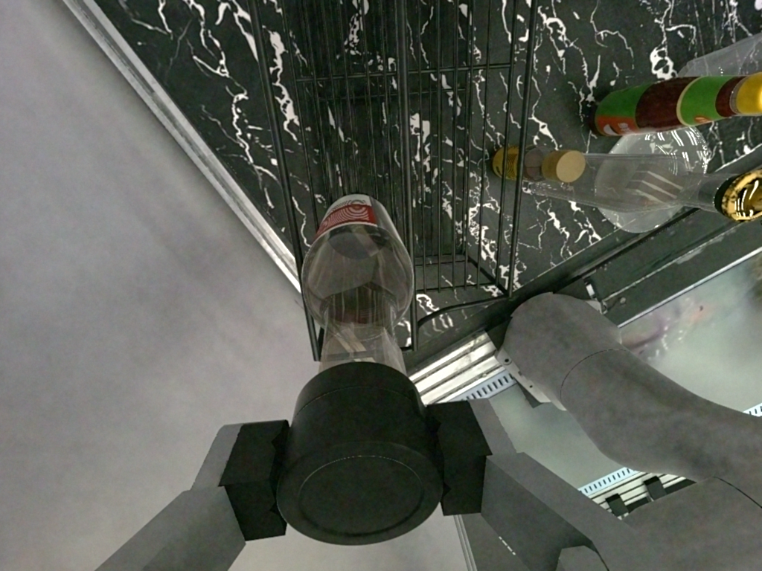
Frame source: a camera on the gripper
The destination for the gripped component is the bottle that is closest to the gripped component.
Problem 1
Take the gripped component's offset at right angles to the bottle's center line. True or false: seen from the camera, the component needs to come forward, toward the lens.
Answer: False
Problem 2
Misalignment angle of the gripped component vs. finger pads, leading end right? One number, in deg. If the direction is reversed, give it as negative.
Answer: 0
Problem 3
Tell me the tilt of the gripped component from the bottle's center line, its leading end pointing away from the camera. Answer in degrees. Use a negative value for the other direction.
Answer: -2
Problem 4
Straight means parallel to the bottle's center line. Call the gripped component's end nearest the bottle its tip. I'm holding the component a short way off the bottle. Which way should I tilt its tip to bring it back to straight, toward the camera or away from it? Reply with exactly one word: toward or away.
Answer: away
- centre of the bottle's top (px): (361, 396)
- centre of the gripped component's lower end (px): (359, 410)
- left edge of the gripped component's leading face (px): (295, 414)
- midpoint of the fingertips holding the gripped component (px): (359, 425)
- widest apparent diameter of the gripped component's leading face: 126 px
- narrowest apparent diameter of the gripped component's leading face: 93 px
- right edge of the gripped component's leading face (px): (421, 407)
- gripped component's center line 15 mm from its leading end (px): (360, 462)
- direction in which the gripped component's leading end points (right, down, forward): [-0.08, -0.42, 0.90]
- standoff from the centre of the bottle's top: 11 mm
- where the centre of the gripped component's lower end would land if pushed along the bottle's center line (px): (359, 383)
